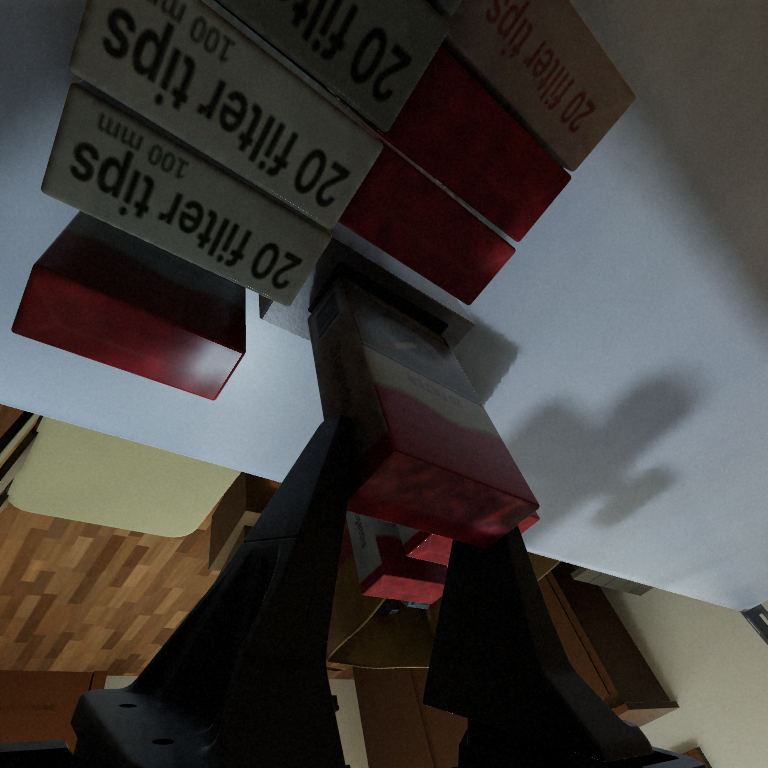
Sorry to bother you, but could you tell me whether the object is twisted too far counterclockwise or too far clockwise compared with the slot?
Clockwise
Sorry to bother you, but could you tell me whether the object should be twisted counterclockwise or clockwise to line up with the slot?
Counterclockwise
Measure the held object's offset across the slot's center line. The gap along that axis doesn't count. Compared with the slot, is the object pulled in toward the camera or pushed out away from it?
Pushed out
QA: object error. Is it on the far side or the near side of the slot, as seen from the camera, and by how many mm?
Far side, 2.4 mm
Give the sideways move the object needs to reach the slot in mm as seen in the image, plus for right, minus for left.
+2.7 mm
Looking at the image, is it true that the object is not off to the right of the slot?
Yes
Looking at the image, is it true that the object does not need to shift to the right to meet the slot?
No
